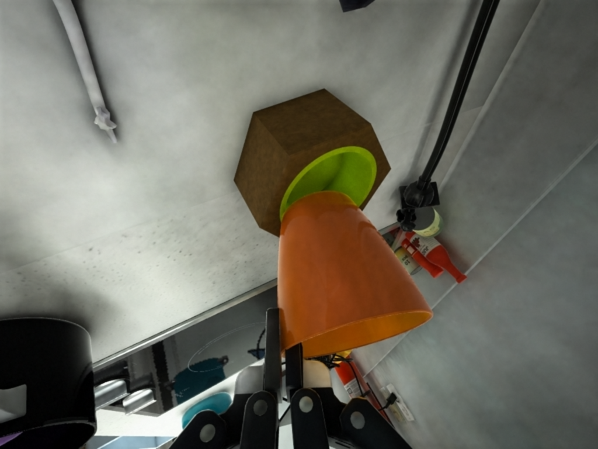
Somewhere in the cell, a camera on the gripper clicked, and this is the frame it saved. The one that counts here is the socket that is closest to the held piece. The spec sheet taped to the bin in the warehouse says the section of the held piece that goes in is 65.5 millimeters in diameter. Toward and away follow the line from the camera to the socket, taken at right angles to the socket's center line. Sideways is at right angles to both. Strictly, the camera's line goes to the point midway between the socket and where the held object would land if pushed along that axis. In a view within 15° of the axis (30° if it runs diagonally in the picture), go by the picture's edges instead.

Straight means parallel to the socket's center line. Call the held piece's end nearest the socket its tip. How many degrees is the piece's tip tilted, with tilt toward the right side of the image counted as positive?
16°
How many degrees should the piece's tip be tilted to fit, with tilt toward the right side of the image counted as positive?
-16°
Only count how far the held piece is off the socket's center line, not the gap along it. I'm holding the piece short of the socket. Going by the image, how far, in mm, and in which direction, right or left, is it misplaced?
14 mm, left
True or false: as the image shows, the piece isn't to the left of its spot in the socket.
False
